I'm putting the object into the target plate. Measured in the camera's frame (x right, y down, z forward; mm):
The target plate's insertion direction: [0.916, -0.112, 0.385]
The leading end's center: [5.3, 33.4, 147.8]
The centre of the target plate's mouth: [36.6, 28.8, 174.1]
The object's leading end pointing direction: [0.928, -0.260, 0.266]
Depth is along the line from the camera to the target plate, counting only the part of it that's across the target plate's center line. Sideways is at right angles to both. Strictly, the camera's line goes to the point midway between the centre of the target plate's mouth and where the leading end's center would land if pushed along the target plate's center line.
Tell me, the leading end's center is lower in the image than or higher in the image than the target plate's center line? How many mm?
Lower, 3 mm

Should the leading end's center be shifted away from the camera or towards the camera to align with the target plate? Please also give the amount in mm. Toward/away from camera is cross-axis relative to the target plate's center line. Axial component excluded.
Away, 12 mm

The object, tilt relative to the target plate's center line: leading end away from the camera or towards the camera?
Towards

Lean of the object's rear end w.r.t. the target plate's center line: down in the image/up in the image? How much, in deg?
Down, 6.5°
